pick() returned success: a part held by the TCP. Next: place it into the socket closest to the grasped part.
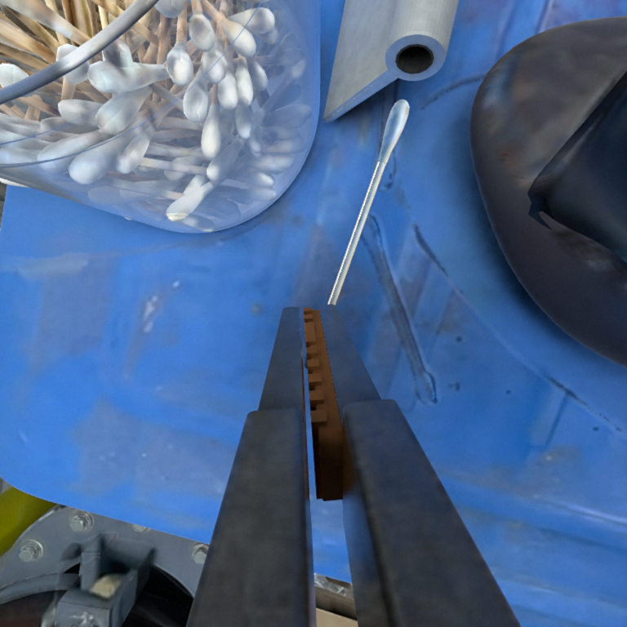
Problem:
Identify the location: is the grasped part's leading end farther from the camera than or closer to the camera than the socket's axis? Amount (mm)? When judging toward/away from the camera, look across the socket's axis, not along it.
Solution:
Farther, 5 mm
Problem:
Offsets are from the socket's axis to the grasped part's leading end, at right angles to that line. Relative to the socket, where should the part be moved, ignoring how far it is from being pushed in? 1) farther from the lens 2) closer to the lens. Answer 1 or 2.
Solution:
2
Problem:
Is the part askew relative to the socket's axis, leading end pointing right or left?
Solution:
Right
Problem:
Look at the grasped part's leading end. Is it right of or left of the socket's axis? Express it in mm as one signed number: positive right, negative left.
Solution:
0
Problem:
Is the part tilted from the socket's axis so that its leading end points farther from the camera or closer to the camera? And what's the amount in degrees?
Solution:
0°
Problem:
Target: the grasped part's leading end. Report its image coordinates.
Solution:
(403, 101)
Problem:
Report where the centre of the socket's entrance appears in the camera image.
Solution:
(414, 59)
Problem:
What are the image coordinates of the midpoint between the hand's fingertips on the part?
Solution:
(310, 334)
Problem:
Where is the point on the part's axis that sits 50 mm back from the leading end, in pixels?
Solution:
(334, 296)
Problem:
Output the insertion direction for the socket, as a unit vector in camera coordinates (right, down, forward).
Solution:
[0.19, -0.97, -0.11]
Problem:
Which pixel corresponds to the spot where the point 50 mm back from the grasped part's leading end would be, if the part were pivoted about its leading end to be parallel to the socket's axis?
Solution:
(359, 303)
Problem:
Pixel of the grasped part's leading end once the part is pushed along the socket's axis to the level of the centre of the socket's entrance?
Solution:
(409, 75)
